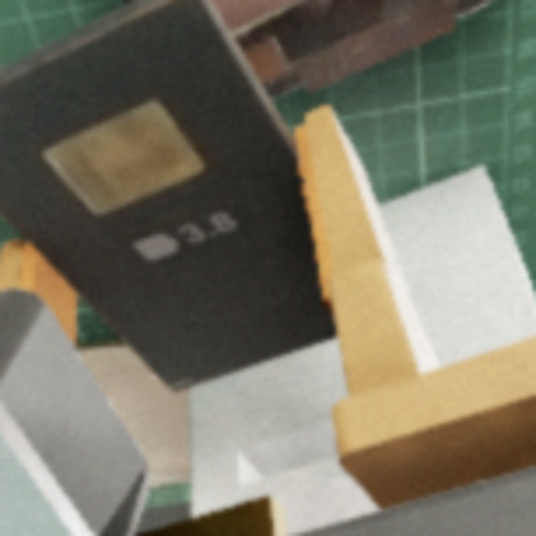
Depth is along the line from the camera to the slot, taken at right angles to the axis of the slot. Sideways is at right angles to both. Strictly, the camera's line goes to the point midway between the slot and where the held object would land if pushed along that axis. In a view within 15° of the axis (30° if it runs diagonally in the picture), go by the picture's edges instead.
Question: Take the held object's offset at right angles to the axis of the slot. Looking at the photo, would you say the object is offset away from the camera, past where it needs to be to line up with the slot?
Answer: Yes
